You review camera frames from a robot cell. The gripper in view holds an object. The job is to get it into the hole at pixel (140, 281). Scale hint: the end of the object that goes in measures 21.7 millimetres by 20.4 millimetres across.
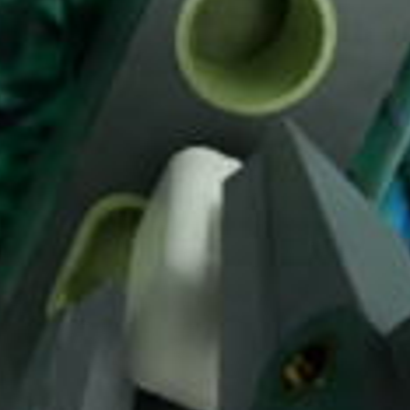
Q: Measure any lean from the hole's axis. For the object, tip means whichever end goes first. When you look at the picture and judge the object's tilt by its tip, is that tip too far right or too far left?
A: The tip is too far right.
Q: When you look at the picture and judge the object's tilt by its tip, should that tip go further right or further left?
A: The tip should go further left.
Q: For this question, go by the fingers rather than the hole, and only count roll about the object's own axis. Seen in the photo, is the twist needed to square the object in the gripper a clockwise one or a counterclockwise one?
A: It's a clockwise twist.
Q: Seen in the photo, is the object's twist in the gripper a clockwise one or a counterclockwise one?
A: It's a counterclockwise twist.
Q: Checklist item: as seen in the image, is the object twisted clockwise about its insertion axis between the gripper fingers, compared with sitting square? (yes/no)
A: No
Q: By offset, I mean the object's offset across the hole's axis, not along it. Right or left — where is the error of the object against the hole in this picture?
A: Right
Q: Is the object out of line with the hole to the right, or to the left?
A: right
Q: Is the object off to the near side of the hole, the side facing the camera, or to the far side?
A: near
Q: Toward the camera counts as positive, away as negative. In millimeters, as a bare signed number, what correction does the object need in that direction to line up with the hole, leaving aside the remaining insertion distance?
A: -7.6
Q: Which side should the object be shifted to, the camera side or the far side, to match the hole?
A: The far side, 7.6 mm.
